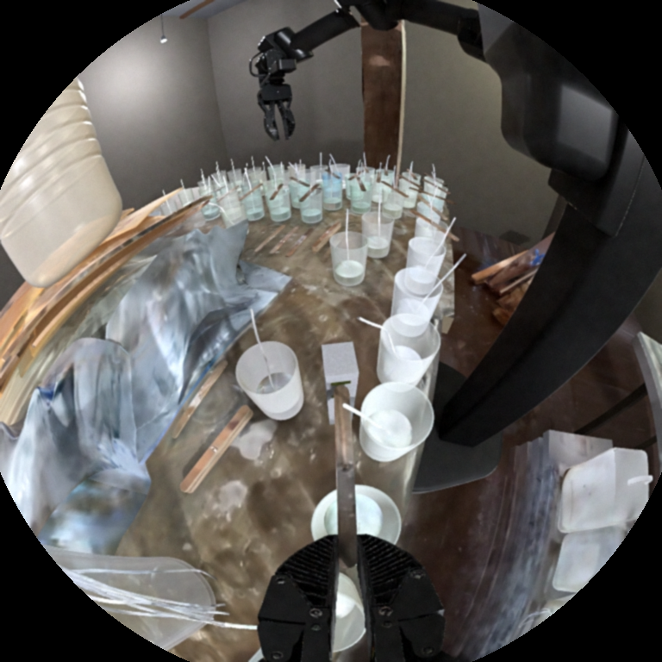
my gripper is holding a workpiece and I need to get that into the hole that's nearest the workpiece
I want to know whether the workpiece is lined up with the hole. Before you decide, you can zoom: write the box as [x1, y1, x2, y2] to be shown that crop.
[300, 350, 400, 450]
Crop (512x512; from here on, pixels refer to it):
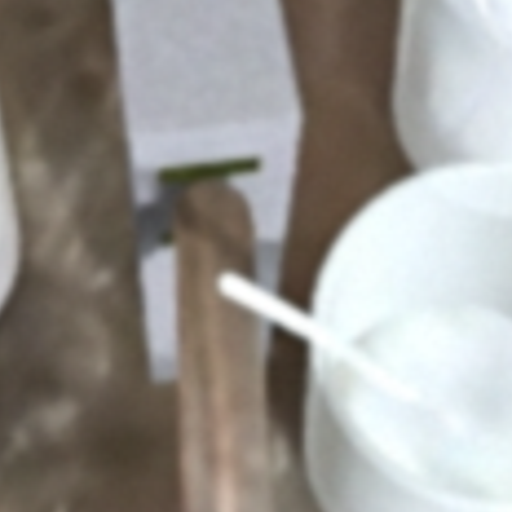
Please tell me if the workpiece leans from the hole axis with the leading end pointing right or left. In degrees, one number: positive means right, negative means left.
+5
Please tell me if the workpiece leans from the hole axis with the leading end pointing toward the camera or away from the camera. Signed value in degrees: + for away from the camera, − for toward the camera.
+4
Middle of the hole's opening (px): [209, 170]
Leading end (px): [211, 182]
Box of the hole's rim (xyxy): [162, 157, 257, 182]
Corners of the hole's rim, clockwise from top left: [162, 168], [257, 157], [256, 171], [163, 182]
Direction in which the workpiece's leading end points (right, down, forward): [-0.02, -0.73, 0.68]
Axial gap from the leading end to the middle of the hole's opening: 0.7 mm
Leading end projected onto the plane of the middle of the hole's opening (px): [210, 178]
